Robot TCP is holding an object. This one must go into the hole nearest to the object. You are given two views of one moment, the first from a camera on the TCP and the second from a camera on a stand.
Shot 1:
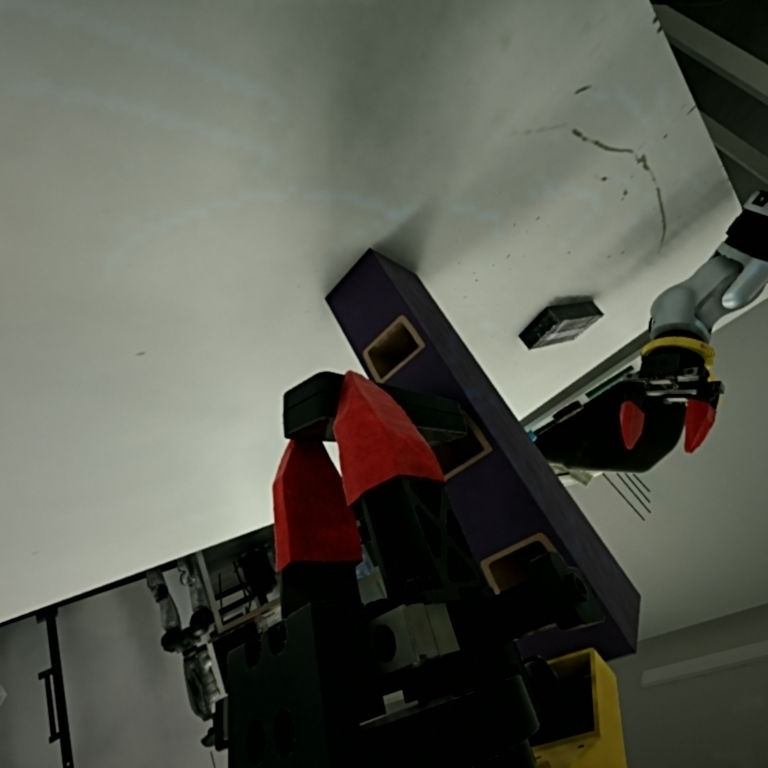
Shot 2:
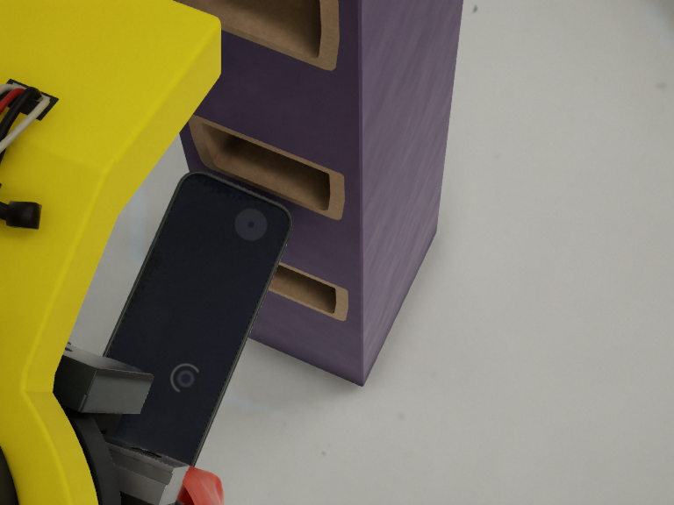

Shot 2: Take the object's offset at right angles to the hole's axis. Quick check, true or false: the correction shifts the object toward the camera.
True
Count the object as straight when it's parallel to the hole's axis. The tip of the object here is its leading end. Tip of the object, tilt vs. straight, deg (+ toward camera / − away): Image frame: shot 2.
8°
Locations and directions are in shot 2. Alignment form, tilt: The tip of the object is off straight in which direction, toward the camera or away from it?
The tip is off straight by 8° toward the camera.
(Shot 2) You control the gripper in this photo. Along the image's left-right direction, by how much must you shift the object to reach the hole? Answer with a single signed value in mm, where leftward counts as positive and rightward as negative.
-3 mm
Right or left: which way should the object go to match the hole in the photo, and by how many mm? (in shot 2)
Right, 3 mm
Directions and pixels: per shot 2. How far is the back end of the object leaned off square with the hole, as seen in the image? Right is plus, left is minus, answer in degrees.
5°
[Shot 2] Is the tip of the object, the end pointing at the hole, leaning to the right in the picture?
No
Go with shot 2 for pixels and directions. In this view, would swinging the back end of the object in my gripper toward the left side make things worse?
No
